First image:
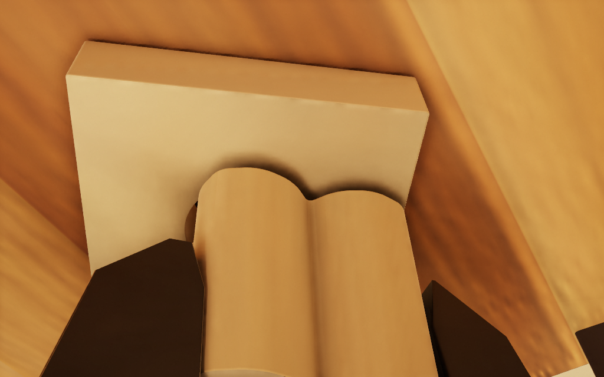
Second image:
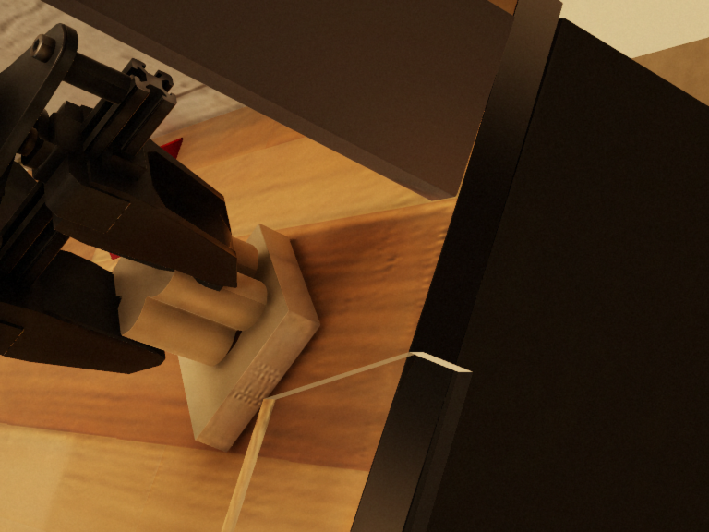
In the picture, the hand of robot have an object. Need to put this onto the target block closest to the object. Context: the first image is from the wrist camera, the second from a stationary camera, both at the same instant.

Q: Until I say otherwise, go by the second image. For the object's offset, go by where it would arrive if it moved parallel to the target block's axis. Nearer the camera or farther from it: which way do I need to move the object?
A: Farther from it.

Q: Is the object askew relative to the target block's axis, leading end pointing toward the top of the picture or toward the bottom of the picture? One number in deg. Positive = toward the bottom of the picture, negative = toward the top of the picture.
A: -2.7

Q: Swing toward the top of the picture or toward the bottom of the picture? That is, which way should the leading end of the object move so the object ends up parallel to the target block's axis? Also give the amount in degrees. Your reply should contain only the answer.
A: down, 2.7 degrees

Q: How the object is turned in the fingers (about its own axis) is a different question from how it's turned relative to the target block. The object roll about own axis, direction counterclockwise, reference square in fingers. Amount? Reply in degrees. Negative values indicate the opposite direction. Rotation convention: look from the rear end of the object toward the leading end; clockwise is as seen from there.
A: 0.9

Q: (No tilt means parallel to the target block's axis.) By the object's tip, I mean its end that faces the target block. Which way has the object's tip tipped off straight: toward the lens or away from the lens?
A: Away from the lens, by 7.3°.

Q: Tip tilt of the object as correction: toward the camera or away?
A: As correction, the tip should be tilted 7.3° toward the camera.

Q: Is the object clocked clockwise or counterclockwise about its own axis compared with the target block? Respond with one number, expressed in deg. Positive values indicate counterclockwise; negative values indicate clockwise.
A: -11.0

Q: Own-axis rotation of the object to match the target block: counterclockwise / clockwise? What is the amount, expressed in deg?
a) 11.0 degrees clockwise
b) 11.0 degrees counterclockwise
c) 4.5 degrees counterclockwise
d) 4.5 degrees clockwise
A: b

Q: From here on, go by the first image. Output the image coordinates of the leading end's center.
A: (288, 242)

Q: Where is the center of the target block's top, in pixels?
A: (244, 233)

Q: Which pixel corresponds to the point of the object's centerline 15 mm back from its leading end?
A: (291, 341)

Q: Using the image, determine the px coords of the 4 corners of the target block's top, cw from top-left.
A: (63, 74), (437, 105), (370, 343), (96, 332)

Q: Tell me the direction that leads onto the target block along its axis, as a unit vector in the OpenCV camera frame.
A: [-0.04, -0.61, 0.79]

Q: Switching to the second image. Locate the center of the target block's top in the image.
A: (227, 328)

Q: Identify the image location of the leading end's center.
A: (232, 305)

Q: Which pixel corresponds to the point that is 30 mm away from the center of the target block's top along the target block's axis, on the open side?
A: (122, 282)

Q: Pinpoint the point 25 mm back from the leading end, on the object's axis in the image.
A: (146, 273)

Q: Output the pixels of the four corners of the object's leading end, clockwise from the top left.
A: (254, 236), (271, 306), (208, 375), (195, 304)

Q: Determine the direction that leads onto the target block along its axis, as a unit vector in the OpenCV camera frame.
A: [0.81, 0.39, 0.44]

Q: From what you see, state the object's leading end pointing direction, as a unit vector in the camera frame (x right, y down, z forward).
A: [0.77, 0.32, 0.55]

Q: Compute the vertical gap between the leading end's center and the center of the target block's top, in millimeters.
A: 2.2 mm

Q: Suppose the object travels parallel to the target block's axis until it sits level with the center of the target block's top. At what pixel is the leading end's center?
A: (239, 308)

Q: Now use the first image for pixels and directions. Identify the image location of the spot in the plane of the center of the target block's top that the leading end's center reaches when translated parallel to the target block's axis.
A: (288, 231)

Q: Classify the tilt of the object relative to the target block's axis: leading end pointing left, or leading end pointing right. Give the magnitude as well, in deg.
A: left, 0.1 degrees
